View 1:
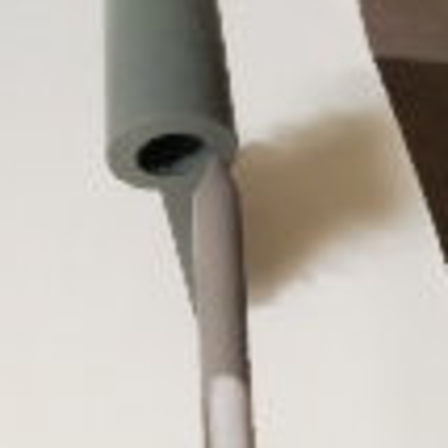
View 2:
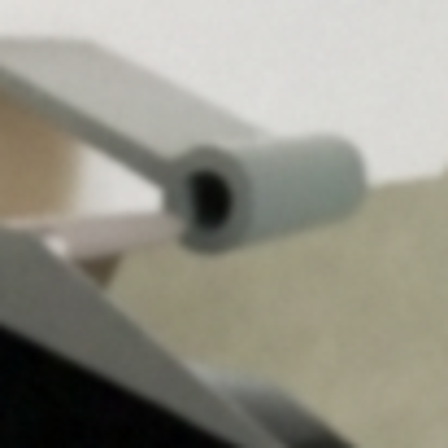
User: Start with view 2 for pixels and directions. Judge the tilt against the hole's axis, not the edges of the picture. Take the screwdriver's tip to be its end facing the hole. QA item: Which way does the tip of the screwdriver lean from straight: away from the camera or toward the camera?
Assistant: The tip leans 2° away from the camera.
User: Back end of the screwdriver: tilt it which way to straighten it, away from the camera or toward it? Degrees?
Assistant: Away from the camera, 2°
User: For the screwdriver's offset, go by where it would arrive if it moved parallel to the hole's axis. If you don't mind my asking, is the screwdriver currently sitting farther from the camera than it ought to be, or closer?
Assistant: farther
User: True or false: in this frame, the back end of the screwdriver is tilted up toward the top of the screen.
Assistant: True
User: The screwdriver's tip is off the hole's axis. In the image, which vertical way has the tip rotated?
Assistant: Down
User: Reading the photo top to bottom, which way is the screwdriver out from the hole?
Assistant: Toward the bottom
